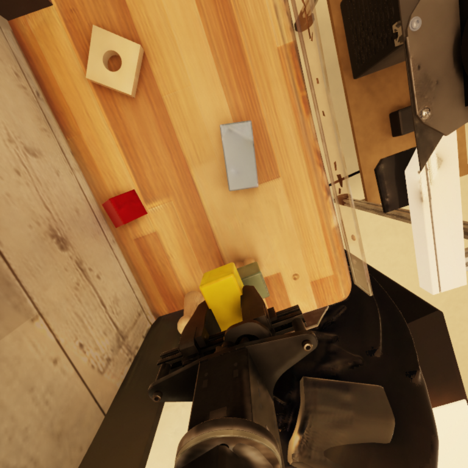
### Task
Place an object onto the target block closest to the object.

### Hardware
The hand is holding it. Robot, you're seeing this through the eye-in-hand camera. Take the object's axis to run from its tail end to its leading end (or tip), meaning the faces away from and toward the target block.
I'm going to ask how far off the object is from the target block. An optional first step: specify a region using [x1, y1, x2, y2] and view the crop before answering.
[150, 220, 280, 350]
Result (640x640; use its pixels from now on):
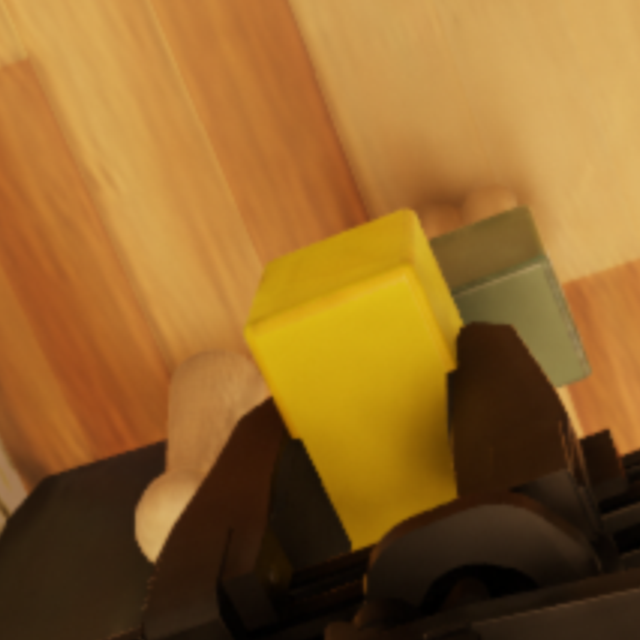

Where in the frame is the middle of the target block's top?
(502, 343)

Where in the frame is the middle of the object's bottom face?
(401, 377)

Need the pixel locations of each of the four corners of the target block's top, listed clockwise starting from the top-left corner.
(406, 307), (548, 255), (595, 379), (457, 428)

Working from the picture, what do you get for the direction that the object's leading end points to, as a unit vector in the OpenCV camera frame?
[0.00, -0.21, 0.98]

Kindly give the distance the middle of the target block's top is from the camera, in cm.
22.9 cm

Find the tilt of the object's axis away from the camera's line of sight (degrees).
27

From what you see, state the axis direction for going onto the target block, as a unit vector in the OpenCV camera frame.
[-0.03, -0.25, 0.97]

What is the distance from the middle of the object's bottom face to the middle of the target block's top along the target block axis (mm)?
15

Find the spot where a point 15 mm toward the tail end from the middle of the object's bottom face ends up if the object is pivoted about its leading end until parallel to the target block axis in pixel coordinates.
(403, 423)

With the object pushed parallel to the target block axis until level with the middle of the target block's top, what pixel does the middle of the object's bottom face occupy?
(400, 337)

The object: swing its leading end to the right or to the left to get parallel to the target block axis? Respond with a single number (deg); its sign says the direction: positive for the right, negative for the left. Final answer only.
-1

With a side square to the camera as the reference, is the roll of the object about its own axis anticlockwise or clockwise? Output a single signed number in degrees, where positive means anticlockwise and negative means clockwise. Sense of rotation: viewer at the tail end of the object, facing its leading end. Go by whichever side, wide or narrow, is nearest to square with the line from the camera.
24

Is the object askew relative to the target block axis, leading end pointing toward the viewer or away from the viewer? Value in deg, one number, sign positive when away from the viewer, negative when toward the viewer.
3

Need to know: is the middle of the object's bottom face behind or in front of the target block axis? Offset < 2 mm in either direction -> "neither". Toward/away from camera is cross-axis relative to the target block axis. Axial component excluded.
In front

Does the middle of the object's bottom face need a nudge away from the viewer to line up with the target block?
Yes

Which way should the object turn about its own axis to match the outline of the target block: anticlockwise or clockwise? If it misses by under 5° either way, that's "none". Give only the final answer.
none

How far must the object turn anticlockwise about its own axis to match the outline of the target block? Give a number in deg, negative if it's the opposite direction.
-1

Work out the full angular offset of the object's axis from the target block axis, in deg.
3
